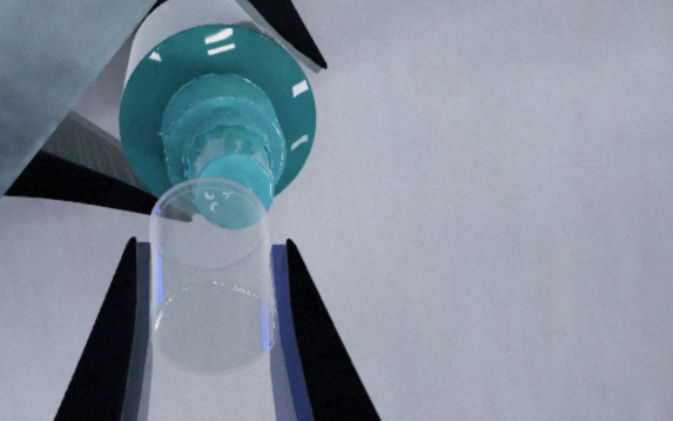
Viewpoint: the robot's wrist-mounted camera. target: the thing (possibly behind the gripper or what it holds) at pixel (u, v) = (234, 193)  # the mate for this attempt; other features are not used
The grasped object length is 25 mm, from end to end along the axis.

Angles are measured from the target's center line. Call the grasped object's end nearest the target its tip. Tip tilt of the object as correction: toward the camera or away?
As correction, the tip should be tilted 16° away from the camera.
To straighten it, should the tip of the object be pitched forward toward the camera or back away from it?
The tip should be pitched back away from the camera.
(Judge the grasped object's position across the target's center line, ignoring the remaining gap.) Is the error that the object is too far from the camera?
Yes
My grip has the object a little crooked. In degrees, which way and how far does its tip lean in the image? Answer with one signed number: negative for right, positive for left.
-3°
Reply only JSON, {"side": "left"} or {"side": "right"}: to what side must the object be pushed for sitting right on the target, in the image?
{"side": "right"}
